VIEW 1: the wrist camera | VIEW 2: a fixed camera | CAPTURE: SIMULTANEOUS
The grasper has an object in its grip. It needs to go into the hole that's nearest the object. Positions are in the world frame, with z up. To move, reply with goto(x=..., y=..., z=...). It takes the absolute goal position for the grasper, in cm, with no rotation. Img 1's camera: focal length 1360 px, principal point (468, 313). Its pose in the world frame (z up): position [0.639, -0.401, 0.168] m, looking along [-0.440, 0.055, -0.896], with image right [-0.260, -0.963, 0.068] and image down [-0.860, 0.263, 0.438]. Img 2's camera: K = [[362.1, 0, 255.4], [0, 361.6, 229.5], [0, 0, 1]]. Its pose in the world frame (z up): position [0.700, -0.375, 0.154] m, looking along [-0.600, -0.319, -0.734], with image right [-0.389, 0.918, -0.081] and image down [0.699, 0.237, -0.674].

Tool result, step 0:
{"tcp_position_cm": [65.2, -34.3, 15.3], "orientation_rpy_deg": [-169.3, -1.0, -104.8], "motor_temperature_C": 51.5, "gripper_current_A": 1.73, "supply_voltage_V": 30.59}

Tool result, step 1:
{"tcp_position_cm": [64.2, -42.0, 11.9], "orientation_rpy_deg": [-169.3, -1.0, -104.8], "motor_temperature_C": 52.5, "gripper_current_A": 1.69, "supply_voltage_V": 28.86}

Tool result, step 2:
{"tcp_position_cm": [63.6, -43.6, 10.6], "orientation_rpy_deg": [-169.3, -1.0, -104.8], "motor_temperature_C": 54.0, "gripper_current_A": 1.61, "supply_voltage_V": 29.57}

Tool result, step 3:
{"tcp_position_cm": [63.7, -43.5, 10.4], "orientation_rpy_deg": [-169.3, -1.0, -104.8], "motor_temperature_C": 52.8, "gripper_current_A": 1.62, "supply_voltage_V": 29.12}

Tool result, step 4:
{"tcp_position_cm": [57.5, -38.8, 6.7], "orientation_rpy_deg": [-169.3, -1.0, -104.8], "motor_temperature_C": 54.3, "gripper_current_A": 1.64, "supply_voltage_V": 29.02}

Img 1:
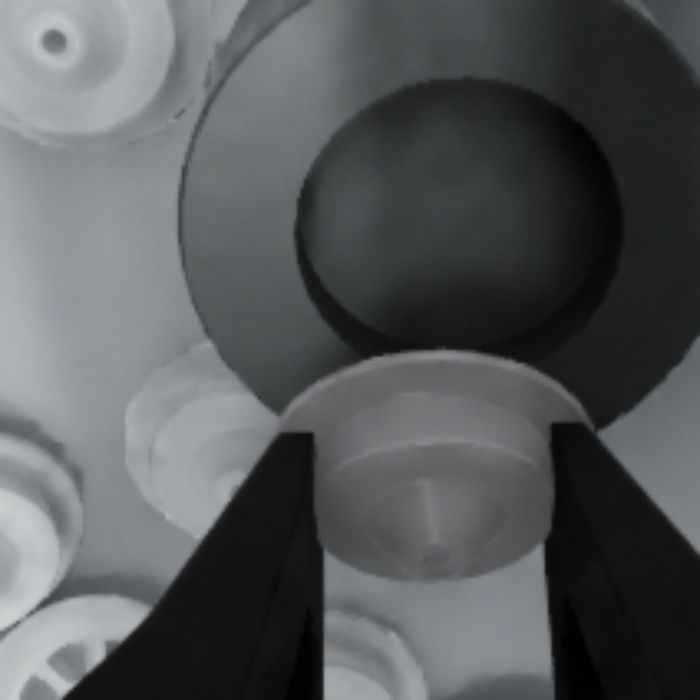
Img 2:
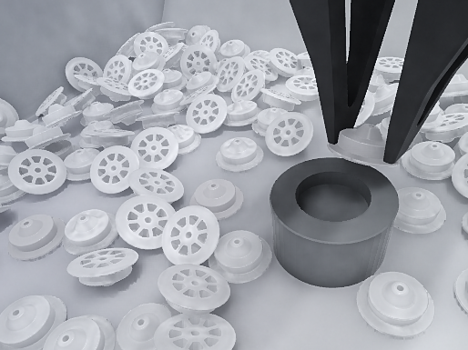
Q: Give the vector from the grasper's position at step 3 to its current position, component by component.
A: [-6.2, 4.7, -3.7]
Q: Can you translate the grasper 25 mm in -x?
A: goto(x=55.0, y=-38.8, z=6.7)
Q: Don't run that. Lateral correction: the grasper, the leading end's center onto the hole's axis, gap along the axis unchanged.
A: goto(x=58.9, y=-39.5, z=6.7)
